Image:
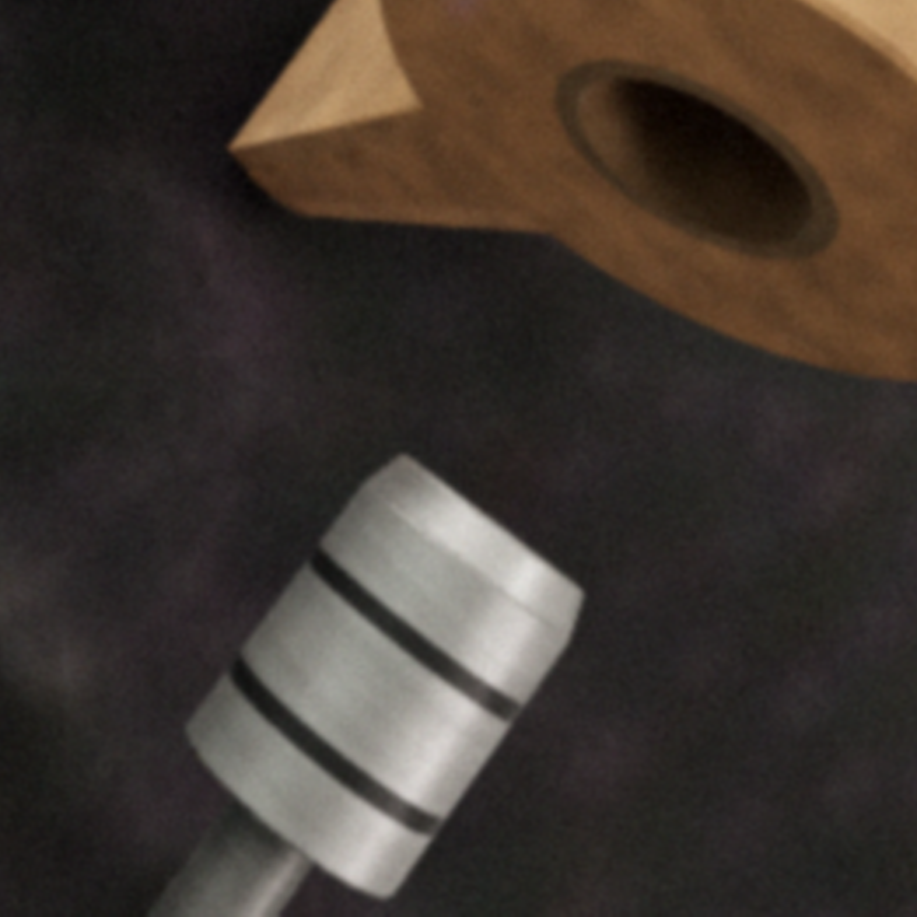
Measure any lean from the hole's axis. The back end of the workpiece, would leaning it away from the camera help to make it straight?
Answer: No
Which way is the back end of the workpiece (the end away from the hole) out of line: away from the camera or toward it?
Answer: Away from the camera
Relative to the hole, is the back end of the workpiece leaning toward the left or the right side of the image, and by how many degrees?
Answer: Toward the left side, 5 degrees
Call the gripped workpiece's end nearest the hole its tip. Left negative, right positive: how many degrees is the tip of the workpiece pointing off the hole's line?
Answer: 5°
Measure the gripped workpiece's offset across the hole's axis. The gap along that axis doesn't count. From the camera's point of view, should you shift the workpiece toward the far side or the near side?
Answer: The far side
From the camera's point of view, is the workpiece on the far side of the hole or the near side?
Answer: The near side
